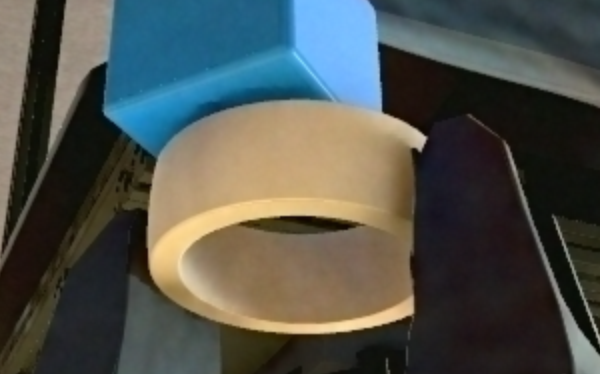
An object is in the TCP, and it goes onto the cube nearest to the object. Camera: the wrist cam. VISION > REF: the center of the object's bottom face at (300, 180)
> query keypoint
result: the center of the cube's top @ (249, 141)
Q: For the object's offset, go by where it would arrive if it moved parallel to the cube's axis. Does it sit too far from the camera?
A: Yes.
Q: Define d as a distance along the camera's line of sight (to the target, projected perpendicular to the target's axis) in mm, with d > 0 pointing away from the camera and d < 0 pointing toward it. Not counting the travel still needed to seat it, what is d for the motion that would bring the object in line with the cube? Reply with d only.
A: -5.9
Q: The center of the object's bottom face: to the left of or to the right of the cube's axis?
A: Right
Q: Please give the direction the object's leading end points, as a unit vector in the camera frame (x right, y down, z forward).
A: [0.01, -0.86, 0.51]
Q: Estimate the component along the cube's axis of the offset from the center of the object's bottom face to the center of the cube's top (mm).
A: 2.7 mm
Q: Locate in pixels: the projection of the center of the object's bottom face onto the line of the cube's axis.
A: (249, 158)
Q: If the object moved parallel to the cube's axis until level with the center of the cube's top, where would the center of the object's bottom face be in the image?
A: (300, 164)
